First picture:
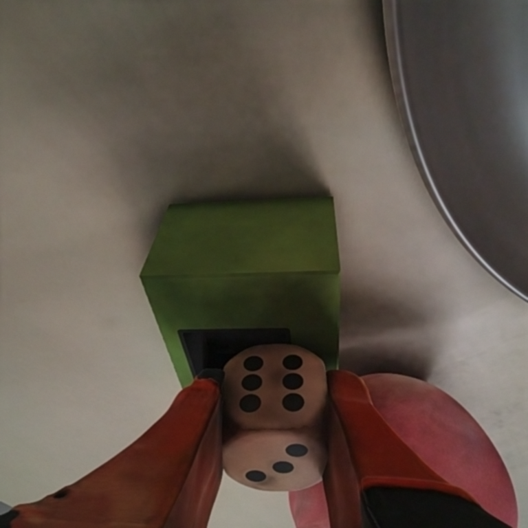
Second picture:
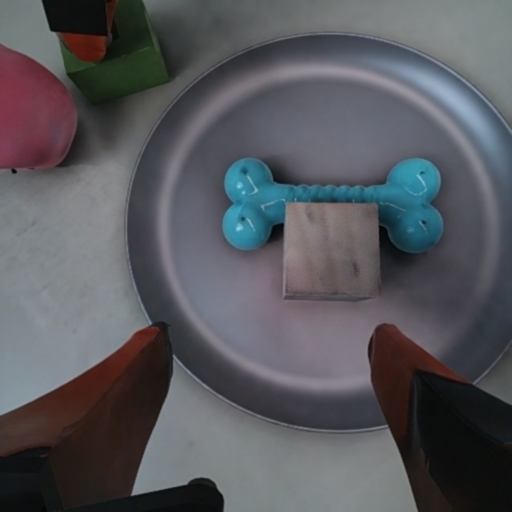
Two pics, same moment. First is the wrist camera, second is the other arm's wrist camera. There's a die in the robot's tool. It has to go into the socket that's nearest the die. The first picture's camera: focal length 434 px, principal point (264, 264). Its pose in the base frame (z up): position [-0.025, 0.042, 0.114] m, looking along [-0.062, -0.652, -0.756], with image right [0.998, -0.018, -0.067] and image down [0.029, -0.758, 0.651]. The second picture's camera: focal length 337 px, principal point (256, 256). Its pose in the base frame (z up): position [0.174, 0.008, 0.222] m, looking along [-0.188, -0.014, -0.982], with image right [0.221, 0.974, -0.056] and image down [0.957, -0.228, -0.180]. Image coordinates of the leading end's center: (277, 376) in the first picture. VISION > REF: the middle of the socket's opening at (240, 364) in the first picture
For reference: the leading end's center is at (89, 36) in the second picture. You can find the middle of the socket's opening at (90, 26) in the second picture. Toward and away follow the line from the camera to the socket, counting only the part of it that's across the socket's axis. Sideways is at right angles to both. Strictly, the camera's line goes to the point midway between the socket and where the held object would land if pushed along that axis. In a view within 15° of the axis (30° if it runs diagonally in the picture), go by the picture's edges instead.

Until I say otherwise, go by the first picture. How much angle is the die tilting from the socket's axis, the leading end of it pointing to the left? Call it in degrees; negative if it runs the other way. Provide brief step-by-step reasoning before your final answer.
Leading end at (277, 376)
20 mm back along its center line: (276, 436)
If it were straight, that would be at (274, 440)
The difference has a component of 1.5 px to the right
At about 3.8 px/mm, that's 1.5 / 3.8 = 0.4 mm
Its rear end leans asin(0.4 / 20) = 1° that way, so its leading end points to the left
So: 1
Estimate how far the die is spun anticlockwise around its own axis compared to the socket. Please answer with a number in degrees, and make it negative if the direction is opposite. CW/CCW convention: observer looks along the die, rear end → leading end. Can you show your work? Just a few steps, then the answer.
Across its leading end, its midline runs from (231, 377) to (323, 375)
Matched to the socket, that would run from (231, 377) to (323, 375)
So it's rolled about 0°
So: 0
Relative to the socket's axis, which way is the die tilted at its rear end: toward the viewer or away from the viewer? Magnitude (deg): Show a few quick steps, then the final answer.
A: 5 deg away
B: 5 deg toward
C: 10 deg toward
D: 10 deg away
If it were straight, the die would be seen about 55° from end-on
It's seen about 50° from end-on
Its rear end leans 55 - 50 = 5° toward the viewer, so its leading end points away from the viewer
So: B
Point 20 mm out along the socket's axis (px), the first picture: (232, 425)
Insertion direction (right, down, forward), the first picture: [0.07, -0.65, 0.76]
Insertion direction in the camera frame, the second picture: [0.06, 0.18, 0.98]
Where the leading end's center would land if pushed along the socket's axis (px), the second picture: (92, 40)
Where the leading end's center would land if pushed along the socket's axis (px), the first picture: (277, 367)
